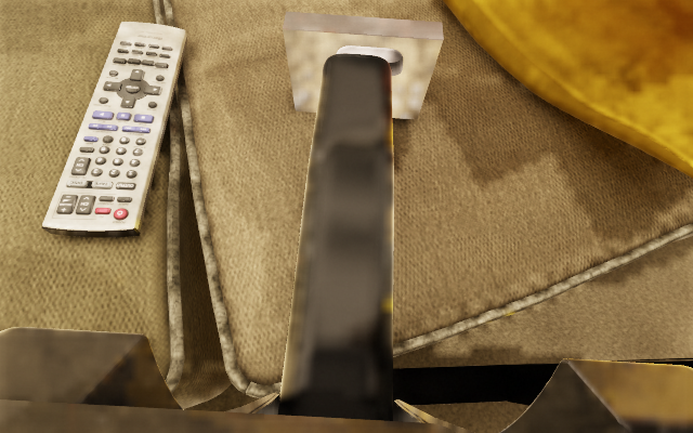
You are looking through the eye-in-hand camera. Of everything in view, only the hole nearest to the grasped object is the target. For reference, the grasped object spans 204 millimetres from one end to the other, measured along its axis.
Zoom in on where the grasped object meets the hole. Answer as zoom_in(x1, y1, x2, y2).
zoom_in(130, 0, 490, 360)
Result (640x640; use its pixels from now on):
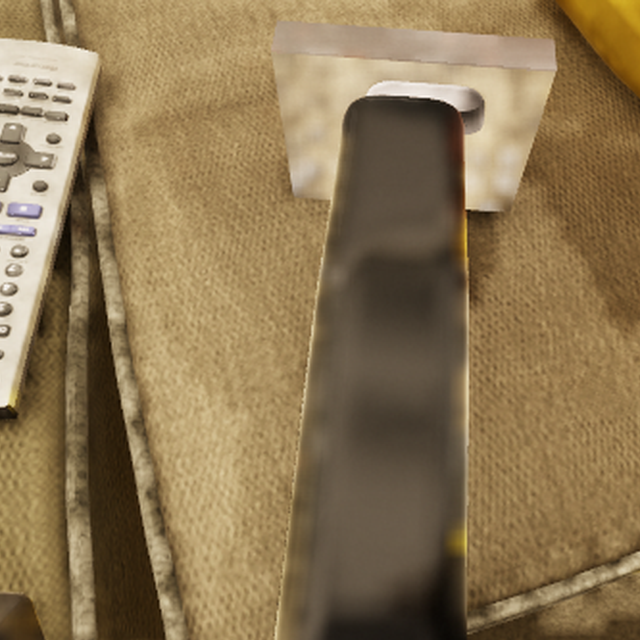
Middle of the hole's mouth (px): (424, 110)
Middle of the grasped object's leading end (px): (404, 112)
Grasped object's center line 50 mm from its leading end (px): (396, 232)
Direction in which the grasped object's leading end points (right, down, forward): [0.06, -0.93, 0.35]
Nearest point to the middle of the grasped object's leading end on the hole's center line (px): (423, 121)
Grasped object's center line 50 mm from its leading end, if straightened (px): (396, 225)
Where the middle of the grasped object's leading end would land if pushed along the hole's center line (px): (405, 102)

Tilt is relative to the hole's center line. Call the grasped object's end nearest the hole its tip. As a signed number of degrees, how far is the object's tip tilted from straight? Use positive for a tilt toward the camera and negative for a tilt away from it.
+4°

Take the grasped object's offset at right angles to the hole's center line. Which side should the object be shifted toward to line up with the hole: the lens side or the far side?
the far side

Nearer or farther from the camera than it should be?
nearer
